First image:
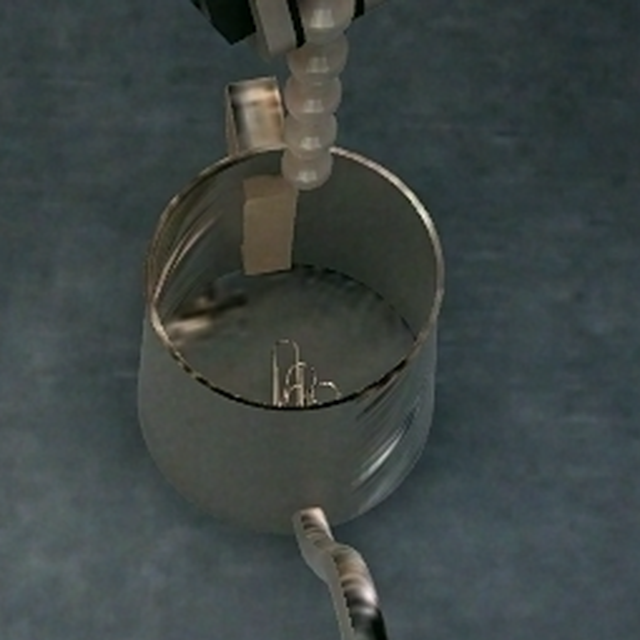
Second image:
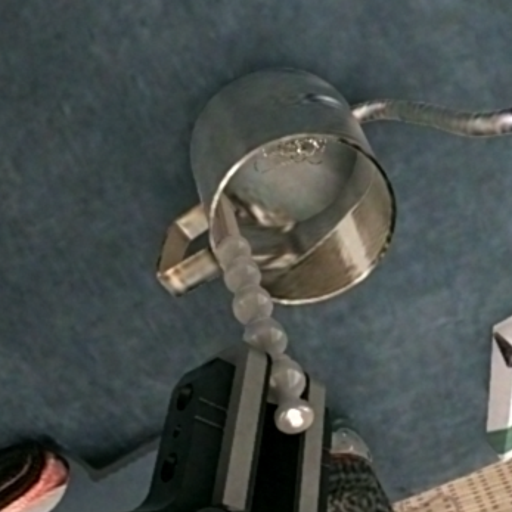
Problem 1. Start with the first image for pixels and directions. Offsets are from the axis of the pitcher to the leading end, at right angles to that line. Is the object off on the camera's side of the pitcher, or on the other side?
the other side
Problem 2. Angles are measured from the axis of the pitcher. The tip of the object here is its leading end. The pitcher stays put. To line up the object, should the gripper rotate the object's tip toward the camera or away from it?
Rotate the tip 6° toward the camera.
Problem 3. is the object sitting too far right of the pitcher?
yes
